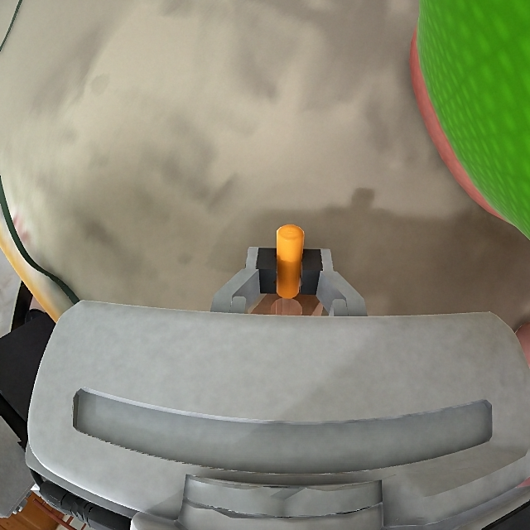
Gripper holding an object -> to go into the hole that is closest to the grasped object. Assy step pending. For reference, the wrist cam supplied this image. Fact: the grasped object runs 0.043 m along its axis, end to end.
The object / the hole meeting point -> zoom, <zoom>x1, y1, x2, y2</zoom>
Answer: <zoom>220, 240, 330, 350</zoom>
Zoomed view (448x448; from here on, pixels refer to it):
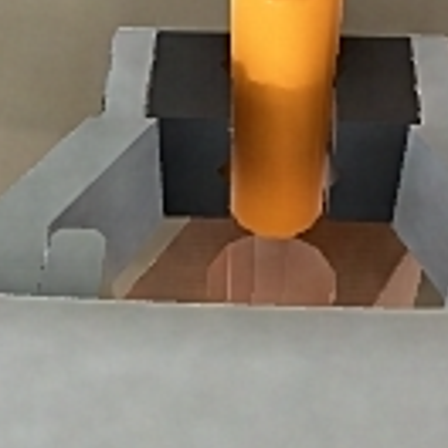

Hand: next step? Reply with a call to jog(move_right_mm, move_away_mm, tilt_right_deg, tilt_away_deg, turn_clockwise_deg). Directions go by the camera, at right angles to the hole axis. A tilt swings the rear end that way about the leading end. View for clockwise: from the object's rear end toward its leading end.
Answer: jog(0.1, -8.6, 0, 1, 0)

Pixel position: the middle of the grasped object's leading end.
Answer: (275, 207)

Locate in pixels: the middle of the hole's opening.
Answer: (271, 283)

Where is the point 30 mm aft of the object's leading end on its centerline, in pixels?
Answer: (283, 50)

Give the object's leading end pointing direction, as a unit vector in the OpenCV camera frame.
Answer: [0.03, 0.69, 0.72]

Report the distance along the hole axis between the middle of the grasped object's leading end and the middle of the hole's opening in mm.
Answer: 6.3 mm

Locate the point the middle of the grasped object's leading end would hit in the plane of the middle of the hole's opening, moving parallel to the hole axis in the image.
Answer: (273, 234)

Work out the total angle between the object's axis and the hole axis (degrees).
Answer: 1°
